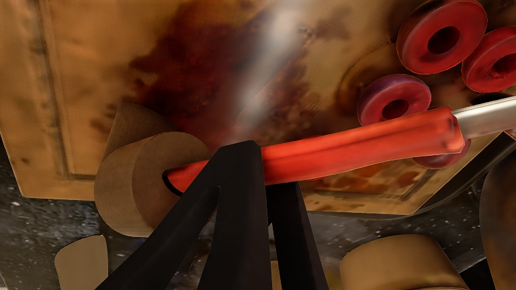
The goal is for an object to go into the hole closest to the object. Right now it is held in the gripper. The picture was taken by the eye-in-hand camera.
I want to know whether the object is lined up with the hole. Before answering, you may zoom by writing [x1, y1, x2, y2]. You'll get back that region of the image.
[110, 70, 320, 280]
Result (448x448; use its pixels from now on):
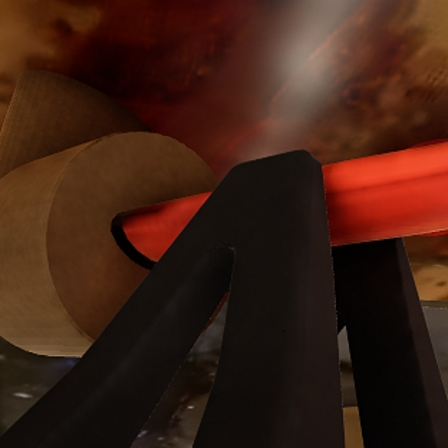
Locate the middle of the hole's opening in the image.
(152, 241)
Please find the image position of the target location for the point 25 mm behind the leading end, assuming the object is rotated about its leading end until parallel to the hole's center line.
(251, 224)
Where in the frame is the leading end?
(154, 239)
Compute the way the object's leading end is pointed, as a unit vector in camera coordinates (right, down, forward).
[-0.77, 0.18, 0.61]
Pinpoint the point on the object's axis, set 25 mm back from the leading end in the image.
(257, 220)
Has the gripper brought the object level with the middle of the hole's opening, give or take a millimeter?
Yes
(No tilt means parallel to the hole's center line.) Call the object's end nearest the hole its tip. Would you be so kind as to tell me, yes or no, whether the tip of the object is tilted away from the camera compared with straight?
No
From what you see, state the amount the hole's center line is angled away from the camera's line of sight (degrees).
35
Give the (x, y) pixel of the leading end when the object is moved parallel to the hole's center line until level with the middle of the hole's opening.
(152, 240)
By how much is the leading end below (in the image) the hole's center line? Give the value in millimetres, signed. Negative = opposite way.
-0.2
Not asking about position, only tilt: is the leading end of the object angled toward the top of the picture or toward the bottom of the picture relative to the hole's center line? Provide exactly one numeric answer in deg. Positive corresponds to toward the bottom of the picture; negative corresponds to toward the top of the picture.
+1
